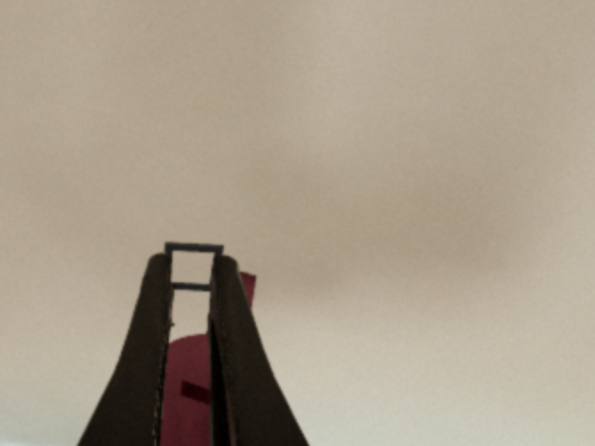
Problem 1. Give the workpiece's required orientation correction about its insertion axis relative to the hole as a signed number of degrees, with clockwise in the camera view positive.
17°
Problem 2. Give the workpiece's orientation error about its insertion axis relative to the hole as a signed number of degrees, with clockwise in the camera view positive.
-17°
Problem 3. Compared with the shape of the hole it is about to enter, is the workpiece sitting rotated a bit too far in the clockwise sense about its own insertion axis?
No
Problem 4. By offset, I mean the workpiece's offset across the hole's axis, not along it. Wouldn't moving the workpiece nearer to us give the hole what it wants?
Yes
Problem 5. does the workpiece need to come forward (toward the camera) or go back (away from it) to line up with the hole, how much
forward, 10.3 mm
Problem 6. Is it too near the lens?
No
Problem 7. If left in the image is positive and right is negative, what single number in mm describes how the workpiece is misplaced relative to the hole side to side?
+9.1 mm
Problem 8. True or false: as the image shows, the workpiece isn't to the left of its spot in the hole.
False
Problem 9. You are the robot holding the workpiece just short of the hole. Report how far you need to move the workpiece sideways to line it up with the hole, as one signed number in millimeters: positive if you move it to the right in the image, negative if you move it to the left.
+9.1 mm
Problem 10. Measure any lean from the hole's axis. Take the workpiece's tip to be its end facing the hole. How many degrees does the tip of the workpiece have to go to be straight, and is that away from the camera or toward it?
6°, toward the camera
